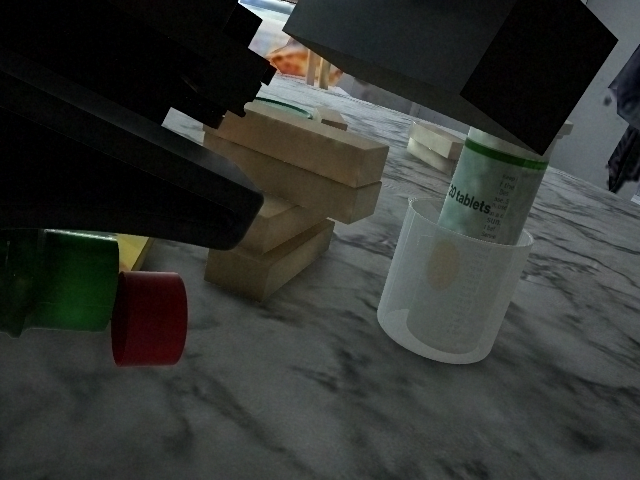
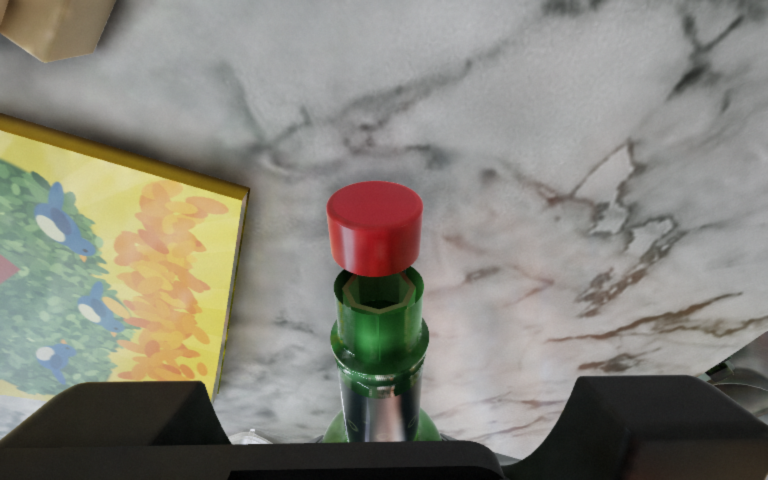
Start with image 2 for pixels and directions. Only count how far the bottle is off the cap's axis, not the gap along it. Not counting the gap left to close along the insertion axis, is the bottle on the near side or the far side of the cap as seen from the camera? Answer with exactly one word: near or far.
near
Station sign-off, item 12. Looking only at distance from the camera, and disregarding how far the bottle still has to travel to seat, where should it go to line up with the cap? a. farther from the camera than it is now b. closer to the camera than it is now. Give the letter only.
a
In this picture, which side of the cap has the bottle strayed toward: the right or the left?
It has strayed toward the right.
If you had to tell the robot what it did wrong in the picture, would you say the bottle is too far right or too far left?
I'd say it's too far right.
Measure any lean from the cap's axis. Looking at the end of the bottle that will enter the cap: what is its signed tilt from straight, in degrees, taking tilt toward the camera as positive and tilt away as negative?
-6°
